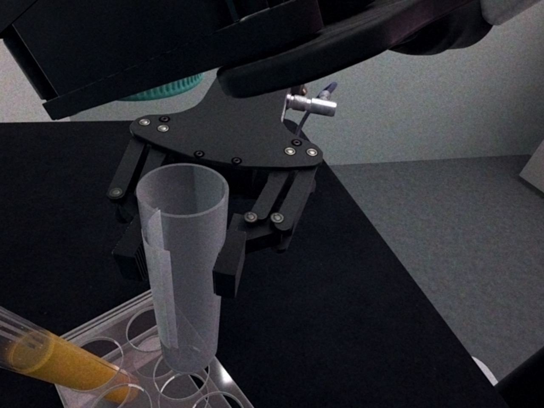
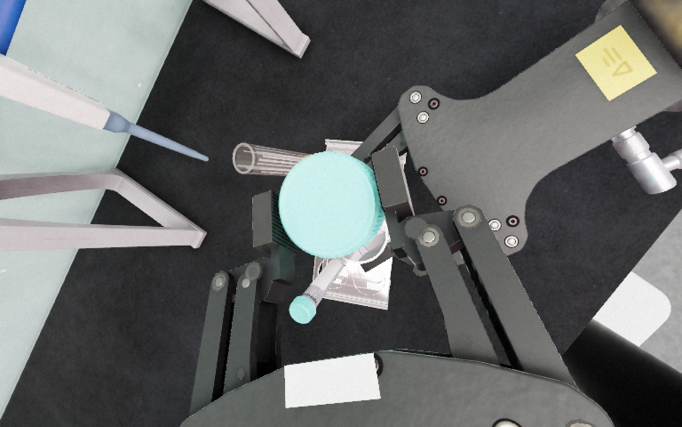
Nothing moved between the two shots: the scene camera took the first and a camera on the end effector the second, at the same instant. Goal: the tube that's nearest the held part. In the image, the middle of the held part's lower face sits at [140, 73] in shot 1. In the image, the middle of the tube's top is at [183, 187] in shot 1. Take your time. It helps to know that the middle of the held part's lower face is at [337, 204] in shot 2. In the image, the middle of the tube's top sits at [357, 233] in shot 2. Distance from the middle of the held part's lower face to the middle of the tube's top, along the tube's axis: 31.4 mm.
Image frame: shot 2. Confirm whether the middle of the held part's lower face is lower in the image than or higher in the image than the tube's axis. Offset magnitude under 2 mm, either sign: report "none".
Higher
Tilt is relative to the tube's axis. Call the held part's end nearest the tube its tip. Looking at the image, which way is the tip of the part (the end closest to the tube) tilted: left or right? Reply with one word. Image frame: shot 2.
right
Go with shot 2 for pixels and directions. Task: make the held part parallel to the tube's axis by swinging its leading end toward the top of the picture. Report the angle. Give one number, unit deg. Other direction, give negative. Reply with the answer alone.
0
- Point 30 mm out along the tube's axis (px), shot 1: [180, 94]
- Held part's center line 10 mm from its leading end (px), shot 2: [328, 205]
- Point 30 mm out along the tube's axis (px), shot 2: [345, 243]
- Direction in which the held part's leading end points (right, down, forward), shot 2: [0.27, -0.04, 0.96]
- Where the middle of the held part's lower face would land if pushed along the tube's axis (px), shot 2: [351, 203]
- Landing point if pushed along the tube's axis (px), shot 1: [150, 170]
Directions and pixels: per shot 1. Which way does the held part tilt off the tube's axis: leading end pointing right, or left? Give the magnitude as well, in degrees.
Right, 4 deg
